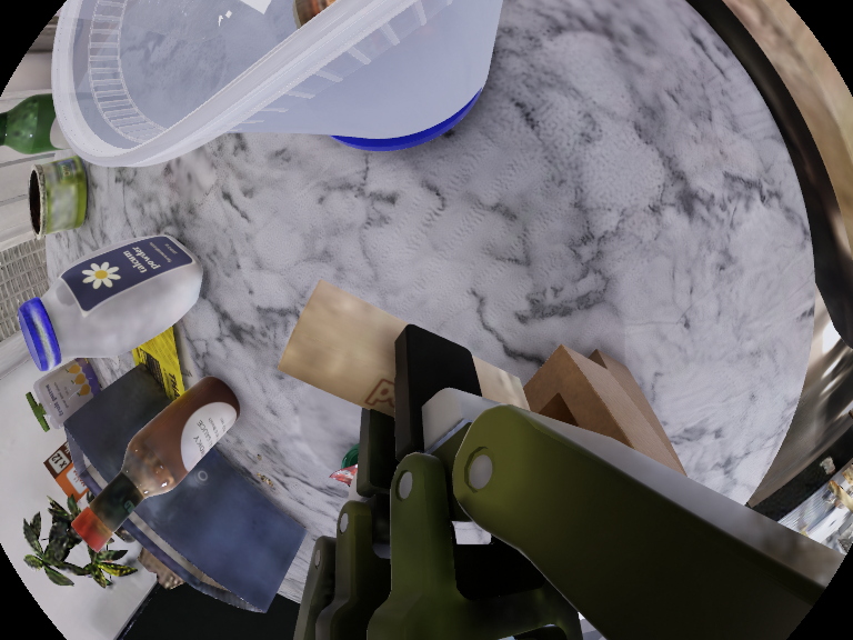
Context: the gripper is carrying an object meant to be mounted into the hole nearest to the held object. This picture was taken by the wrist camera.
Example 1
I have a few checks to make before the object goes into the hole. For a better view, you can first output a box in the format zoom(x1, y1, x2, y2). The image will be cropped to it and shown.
zoom(230, 120, 750, 640)
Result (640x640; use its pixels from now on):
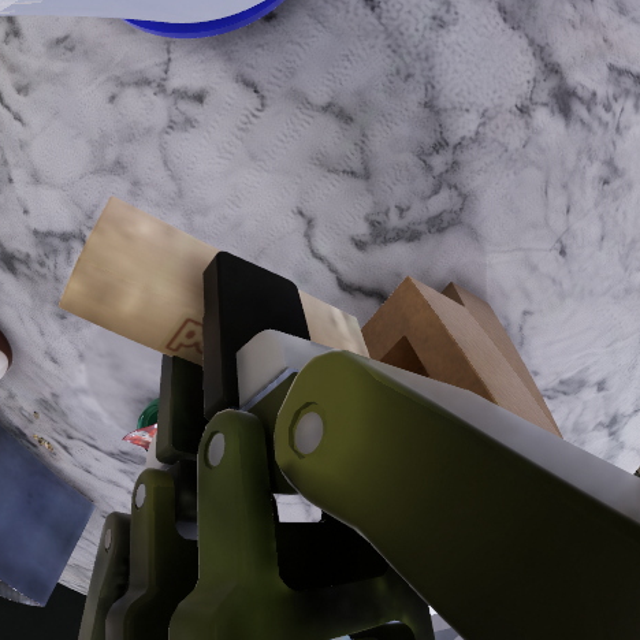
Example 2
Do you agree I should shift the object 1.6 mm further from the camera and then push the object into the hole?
No. Tilt the object's tail end 4 degrees toward the bottom of the picture and 3 degrees nearer to the camera, pivoting on its leading end. Twist it 4 degrees anticlockwise, as seen from its tail end. Then make that move, and guide it straight in.
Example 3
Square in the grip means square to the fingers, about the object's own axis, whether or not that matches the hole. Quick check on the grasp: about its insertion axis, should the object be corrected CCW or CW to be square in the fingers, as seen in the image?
CW
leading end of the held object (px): (349, 365)
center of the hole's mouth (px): (403, 386)
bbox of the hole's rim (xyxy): [368, 334, 444, 441]
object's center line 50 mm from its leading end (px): (184, 294)
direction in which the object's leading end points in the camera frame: [0.84, 0.43, 0.31]
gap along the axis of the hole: 26.4 mm
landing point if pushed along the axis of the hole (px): (408, 382)
